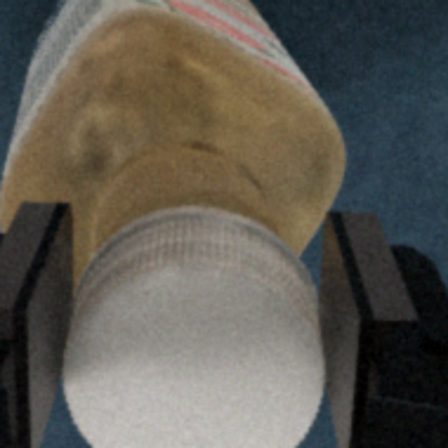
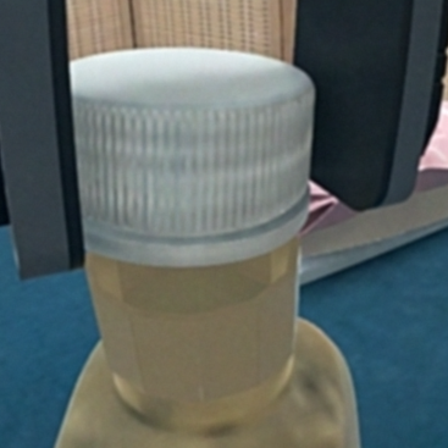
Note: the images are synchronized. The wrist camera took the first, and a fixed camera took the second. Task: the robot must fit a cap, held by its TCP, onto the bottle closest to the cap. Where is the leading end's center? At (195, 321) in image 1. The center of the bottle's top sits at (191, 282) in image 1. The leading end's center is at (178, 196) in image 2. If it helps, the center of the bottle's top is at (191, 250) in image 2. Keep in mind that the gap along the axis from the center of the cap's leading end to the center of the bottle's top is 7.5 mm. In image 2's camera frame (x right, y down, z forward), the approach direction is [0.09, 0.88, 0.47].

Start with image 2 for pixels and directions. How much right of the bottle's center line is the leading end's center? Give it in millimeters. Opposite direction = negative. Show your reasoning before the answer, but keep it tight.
Leading end at (178, 196), bottle at (191, 250)
Gap along the axis ≈ 7.5 mm
Pushed straight on, it lands at (183, 240)
Its miss has a component of 7.3 px left
Scale that way ≈ 6.7 px/mm
Offset = 7.3 / 6.7 = 1.1 mm
=> -1.1
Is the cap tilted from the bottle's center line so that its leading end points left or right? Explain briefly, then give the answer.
Leading end at (178, 196)
10 mm back along its center line: (178, 131)
If it were straight, that would be at (171, 132)
The difference has a component of 7.2 px right
At about 7.28 px/mm, that's 7.2 / 7.28 = 1.0 mm
Its tail end leans asin(1.0 / 10) = 6° that way, so its leading end points left
=> left
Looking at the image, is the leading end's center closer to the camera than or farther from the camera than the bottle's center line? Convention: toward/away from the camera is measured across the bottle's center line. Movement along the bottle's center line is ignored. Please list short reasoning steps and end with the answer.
Image 2: leading end at (178, 196), bottle at (191, 250)
Image 1: leading end at (195, 321), bottle at (191, 282)
Let g be the gap along the axis, d the offset away from image 2's camera, and s the offset to the right in image 2
s ≈ -1.1 mm
In image 2 it looks 7.9 mm out along the axis: 0.83 g + 0.55 d = 7.9
In image 1 it looks -0.6 mm across the axis (right is positive): -0.52 d - 0.86 s = -0.6
Solving: g = 7.5 mm, d = 3.0 mm
=> farther
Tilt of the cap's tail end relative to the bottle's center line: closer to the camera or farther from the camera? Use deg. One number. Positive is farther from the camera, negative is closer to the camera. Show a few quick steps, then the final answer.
If it were straight, the cap would be seen about 62° from end-on
It's seen about 64° from end-on
Its tail end leans 64 - 62 = 2° farther from the camera, so its leading end points closer to the camera
=> 2
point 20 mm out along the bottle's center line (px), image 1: (203, 341)
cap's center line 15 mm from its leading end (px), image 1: (193, 369)
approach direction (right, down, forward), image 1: [-0.09, -0.33, 0.94]
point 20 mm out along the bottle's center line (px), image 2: (178, 122)
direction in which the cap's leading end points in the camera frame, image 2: [0.00, 0.90, 0.44]
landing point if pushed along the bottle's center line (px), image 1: (191, 300)
